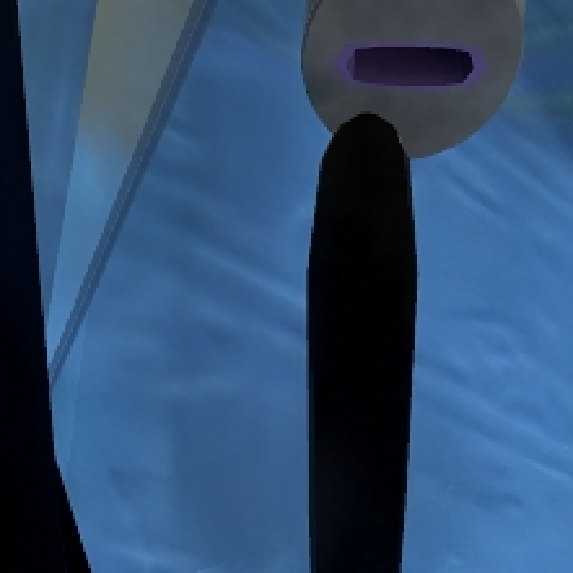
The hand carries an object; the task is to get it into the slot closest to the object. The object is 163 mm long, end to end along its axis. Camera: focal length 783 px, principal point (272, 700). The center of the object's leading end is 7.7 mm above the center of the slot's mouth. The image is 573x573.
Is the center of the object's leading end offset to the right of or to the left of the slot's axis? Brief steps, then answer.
Leading end at (367, 121), slot at (410, 66)
Gap along the axis ≈ 7.7 mm
Pushed straight in, it lands at (369, 71)
Its miss has a component of 40.0 px left
Scale that way ≈ 7.9 px/mm
Offset = 40.0 / 7.9 = 5.1 mm
So: Left

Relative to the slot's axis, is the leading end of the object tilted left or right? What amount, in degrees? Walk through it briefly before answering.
Leading end at (367, 121)
50 mm back along its center line: (347, 509)
If it were straight, that would be at (348, 485)
The difference has a component of 2.2 px left
At about 8.46 px/mm, that's 2.2 / 8.46 = 0.3 mm
Its rear end leans asin(0.3 / 50) = 0° that way
So: 0°

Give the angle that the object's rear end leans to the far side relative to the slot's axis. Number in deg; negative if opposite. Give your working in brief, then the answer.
If it were straight, the object would be seen about 42° from end-on
It's seen about 50° from end-on
Its rear end leans 50 - 42 = 8° to the far side, so its leading end points to the near side
So: 8

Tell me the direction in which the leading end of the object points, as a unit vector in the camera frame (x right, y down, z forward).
[0.06, -1.00, 0.05]
